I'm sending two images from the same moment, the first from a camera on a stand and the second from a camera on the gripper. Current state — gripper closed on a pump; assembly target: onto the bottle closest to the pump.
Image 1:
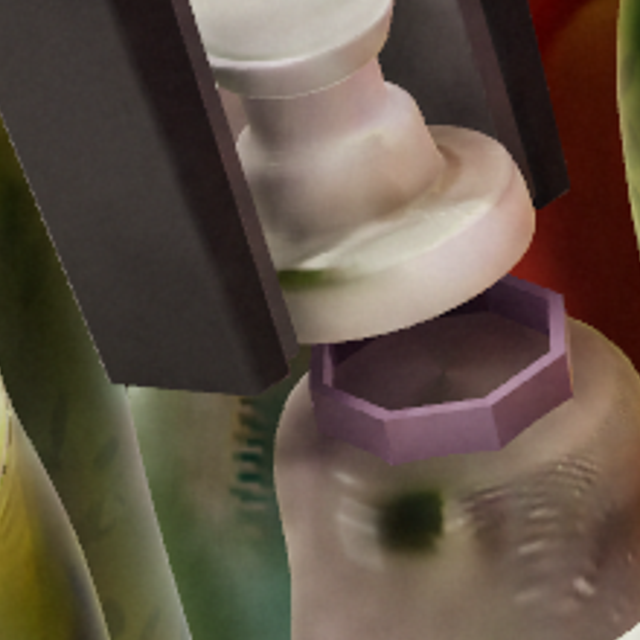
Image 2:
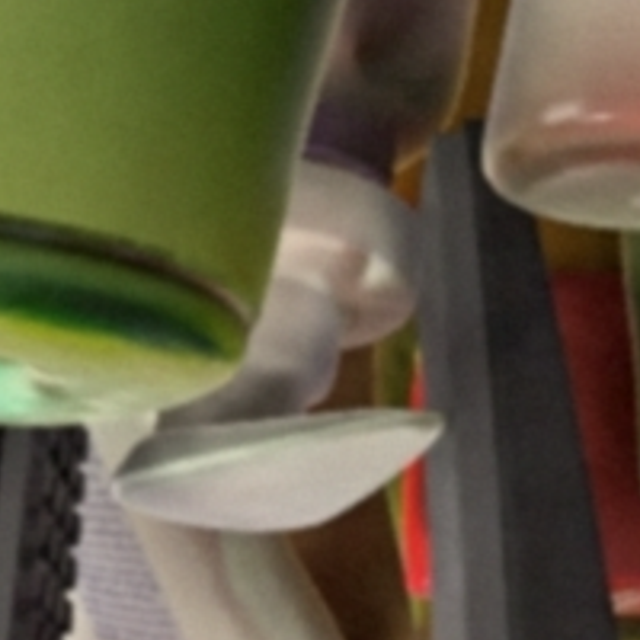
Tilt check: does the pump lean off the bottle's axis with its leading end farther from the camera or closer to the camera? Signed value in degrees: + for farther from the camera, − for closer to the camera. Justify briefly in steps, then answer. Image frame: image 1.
If it were straight, the pump would be seen about 59° from end-on
It's seen about 65° from end-on
Its rear end leans 65 - 59 = 6° farther from the camera, so its leading end points closer to the camera
Final answer: -6

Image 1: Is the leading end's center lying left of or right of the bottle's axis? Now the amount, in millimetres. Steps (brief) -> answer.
Leading end at (380, 266), bottle at (435, 341)
Gap along the axis ≈ 6.6 mm
Pushed straight on, it lands at (392, 323)
Its miss has a component of 38.7 px left
Scale that way ≈ 10.44 px/mm
Offset = 38.7 / 10.44 = 3.7 mm
Final answer: left, 3.7 mm

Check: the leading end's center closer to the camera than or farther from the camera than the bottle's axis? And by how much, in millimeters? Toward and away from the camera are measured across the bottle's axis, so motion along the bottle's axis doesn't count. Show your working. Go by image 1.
Image 1: leading end at (380, 266), bottle at (435, 341)
Image 2: leading end at (266, 228), bottle at (269, 186)
Let g be the gap along the axis, d the offset away from image 1's camera, and s the offset to the right in image 1
s ≈ -3.7 mm
In image 1 it looks 8.1 mm out along the axis: 0.84 g + 0.54 d = 8.1
In image 2 it looks 4.1 mm out along the axis: 0.94 g - 0.27 d + 0.23 s = 4.1
Solving: g = 6.6 mm, d = 4.7 mm
Final answer: farther, 4.7 mm

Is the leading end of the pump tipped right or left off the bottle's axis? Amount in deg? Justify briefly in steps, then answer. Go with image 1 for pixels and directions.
Leading end at (380, 266)
20 mm back along its center line: (320, 80)
If it were straight, that would be at (342, 86)
The difference has a component of 20.8 px left
At about 10.74 px/mm, that's 20.8 / 10.74 = 1.9 mm
Its rear end leans asin(1.9 / 20) = 5° that way, so its leading end points right
Final answer: right, 5°
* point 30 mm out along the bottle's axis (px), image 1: (380, 71)
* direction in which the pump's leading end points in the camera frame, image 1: [0.24, 0.84, 0.49]
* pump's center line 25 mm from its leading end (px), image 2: (241, 475)
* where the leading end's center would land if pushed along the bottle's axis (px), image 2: (273, 166)

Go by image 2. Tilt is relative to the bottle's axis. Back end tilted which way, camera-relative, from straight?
Toward the camera.

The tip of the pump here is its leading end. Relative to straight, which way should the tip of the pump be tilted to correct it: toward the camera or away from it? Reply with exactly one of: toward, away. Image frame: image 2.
toward
